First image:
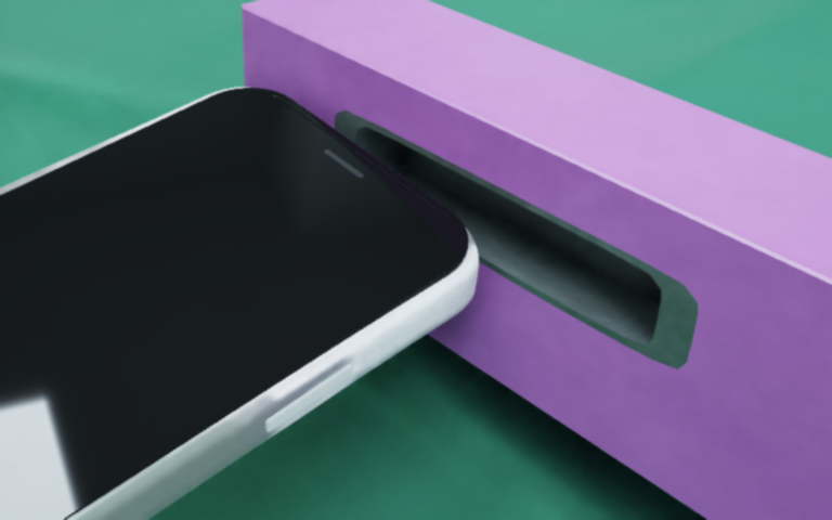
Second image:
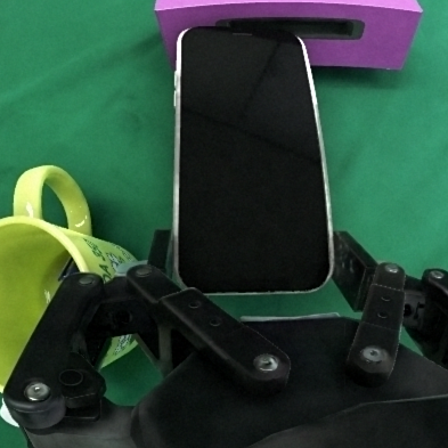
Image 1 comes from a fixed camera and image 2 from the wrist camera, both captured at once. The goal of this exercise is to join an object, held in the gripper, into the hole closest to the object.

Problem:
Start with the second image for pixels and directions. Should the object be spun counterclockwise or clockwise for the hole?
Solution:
Counterclockwise
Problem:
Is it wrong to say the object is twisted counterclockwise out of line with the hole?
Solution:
Yes
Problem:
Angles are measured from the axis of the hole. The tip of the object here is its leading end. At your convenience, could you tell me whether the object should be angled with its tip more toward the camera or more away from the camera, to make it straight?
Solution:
Away
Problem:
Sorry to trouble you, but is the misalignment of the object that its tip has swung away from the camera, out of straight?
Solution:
No
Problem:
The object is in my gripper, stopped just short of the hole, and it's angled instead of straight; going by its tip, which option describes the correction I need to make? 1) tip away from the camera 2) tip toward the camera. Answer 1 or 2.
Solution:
1
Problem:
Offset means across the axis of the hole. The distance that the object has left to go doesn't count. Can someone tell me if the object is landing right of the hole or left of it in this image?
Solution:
It's landing left of it.
